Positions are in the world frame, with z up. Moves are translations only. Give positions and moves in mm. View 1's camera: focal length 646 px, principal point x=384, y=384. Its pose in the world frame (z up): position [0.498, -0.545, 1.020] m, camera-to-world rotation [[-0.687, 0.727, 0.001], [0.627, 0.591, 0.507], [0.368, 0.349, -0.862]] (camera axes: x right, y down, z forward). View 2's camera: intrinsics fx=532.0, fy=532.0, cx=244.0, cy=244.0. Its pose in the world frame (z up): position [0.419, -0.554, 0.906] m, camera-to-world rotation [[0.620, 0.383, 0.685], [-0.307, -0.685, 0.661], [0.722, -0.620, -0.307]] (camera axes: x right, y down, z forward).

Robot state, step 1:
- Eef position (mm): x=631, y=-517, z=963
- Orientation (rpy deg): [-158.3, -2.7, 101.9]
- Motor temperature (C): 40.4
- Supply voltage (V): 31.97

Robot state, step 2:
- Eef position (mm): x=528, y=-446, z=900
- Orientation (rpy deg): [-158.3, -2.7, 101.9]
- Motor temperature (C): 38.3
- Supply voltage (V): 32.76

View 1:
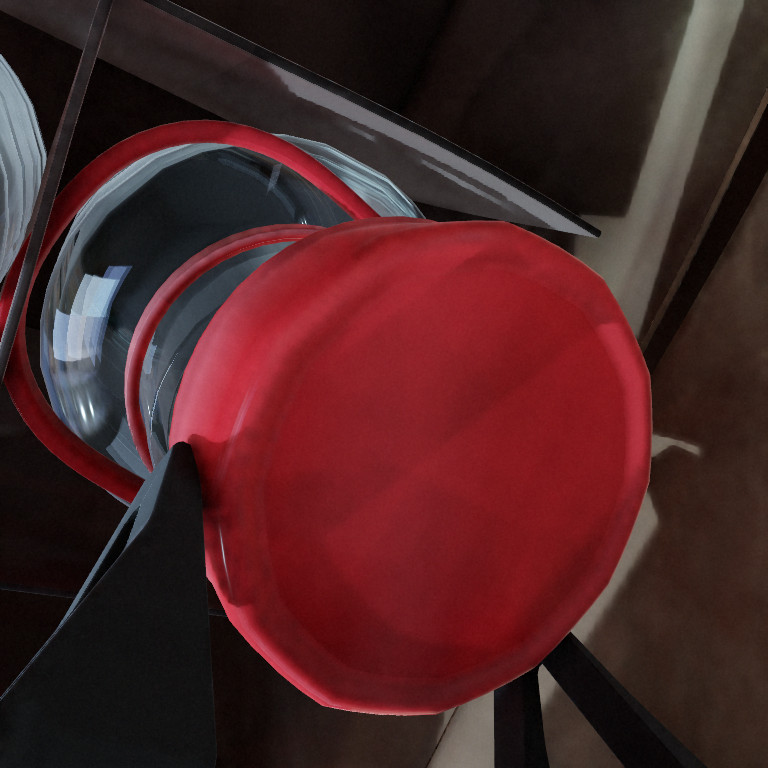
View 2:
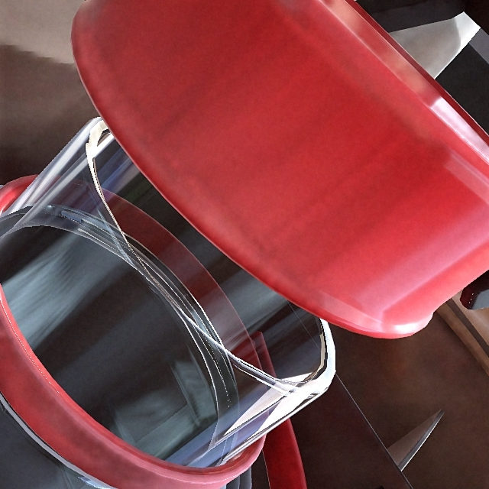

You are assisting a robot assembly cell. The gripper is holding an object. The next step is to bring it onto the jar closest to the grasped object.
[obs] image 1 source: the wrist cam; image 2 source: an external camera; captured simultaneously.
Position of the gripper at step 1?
x=631, y=-517, z=963

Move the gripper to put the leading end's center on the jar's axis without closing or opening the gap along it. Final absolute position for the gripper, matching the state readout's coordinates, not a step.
x=541, y=-445, z=900
